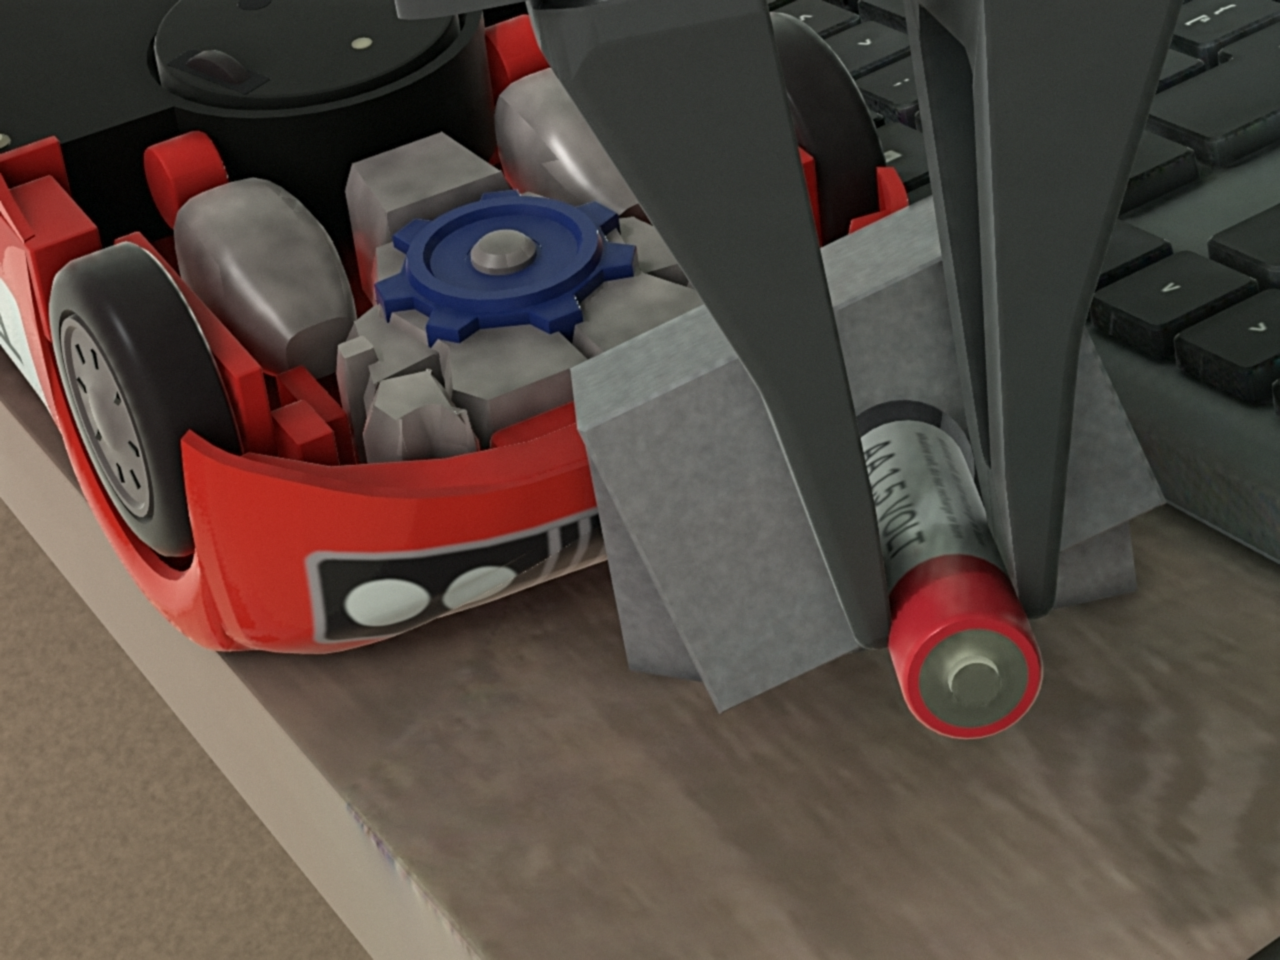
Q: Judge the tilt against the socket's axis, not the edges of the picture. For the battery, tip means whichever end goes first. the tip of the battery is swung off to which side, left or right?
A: left
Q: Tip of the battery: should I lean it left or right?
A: Right.
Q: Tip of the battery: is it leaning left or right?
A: Left.
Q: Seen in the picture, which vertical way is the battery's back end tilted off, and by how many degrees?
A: Down, 11°
